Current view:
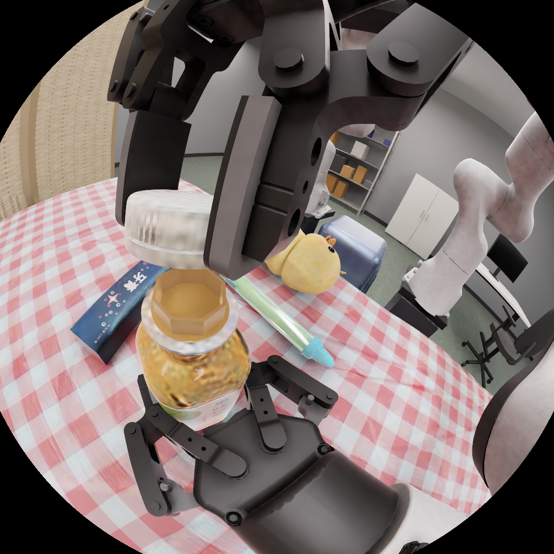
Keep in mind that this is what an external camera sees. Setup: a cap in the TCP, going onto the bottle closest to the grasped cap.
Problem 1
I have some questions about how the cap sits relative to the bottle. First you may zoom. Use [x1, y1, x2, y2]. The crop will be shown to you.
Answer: [70, 130, 290, 350]
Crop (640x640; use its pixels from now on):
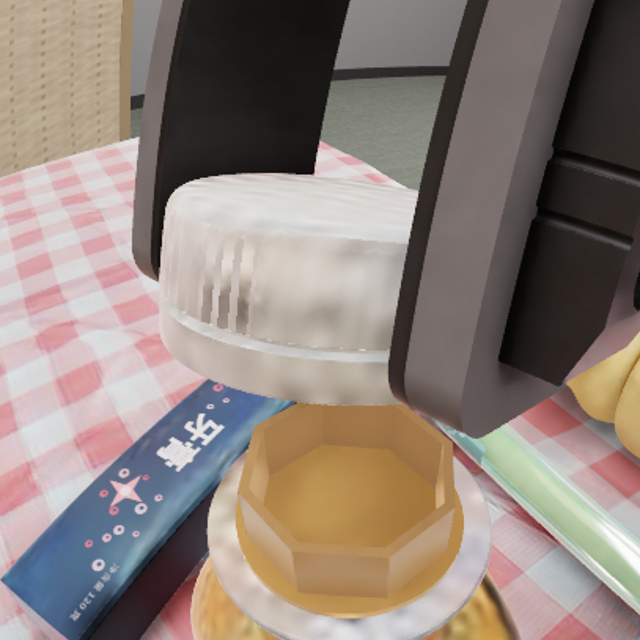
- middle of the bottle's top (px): (348, 464)
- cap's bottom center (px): (330, 327)
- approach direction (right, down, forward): [-0.29, 0.72, 0.63]
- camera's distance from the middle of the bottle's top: 8.2 cm
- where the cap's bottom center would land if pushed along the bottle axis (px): (330, 479)
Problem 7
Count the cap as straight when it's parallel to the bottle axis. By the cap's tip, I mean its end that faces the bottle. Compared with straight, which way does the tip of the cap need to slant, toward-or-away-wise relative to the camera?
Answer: Away from the camera
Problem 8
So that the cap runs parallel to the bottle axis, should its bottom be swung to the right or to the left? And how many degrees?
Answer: 4° right
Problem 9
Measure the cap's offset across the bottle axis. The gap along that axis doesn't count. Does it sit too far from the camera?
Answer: No.
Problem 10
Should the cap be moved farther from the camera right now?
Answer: Yes
